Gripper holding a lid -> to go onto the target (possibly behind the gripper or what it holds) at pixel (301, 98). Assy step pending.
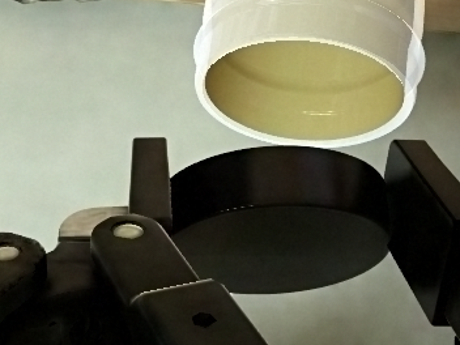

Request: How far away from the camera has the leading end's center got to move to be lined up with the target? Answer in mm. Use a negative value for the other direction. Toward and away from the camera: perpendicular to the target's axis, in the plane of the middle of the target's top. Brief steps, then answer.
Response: Leading end at (268, 202), target at (301, 98)
Gap along the axis ≈ 16.9 mm
Pushed straight on, it lands at (277, 135)
Its miss has a component of 39.3 px away from the camera
Scale that way ≈ 2.22 px/mm
Offset = 39.3 / 2.22 = 17.7 mm
Answer: -17.7
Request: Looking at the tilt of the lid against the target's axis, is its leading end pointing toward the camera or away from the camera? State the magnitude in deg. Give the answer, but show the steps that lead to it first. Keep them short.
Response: If it were straight, the lid would be seen about 67° from end-on
It's seen about 64° from end-on
Its tail end leans 67 - 64 = 3° toward the camera, so its leading end points away from the camera
Answer: Away, 3°
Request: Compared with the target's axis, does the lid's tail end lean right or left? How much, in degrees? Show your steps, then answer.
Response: Leading end at (268, 202)
10 mm back along its center line: (271, 243)
If it were straight, that would be at (263, 244)
The difference has a component of 8.7 px right
At about 4.66 px/mm, that's 8.7 / 4.66 = 1.9 mm
Its tail end leans asin(1.9 / 10) = 11° that way, so its leading end points left
Answer: Right, 11°
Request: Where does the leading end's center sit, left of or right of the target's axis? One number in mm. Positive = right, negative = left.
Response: -4.2
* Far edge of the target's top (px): (293, 148)
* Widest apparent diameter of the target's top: 223 px
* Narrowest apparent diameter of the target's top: 113 px
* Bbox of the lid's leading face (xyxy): [154, 144, 386, 247]
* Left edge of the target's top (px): (192, 87)
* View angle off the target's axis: 60°
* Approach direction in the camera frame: [0.18, -0.91, 0.37]
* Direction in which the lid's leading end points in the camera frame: [0.00, -0.89, 0.45]
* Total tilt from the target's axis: 11°
